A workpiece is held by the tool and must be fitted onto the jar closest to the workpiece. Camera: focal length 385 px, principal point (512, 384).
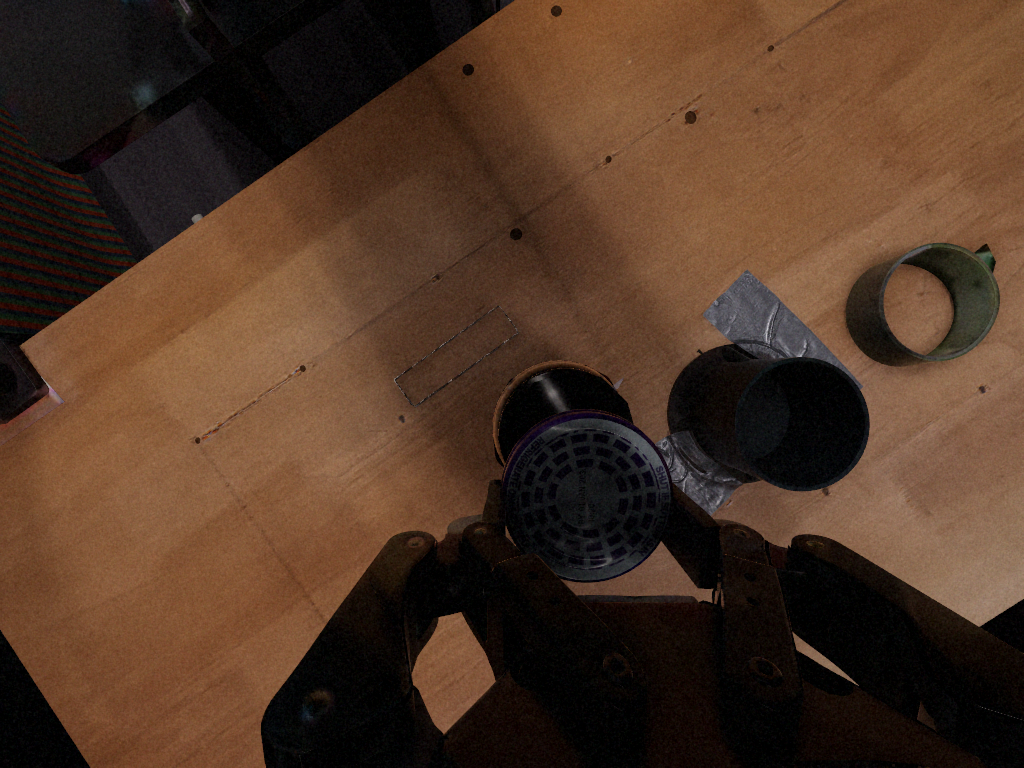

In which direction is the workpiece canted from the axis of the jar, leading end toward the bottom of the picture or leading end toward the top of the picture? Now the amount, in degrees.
up, 2.6°
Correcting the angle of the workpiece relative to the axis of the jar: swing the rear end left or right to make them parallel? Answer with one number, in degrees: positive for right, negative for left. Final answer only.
-2.1
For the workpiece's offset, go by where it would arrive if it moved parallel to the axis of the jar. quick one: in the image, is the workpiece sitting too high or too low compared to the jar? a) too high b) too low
b
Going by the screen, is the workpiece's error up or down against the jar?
The error is down on the screen.
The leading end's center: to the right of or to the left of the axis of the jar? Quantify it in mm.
right, 5.0 mm
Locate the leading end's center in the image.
(583, 491)
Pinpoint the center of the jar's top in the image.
(567, 437)
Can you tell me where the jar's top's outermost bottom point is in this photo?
(567, 507)
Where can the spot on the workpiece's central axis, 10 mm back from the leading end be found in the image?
(588, 500)
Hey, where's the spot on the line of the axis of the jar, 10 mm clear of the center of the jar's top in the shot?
(570, 441)
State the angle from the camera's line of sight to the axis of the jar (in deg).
10.8°
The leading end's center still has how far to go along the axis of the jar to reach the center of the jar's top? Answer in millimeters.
Can't tell exactly from nearly end-on: roughly 6 to 24 mm. A look from the side would help.
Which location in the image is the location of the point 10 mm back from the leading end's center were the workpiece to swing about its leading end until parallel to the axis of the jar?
(587, 499)
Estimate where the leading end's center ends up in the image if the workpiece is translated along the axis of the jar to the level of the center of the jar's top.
(578, 483)
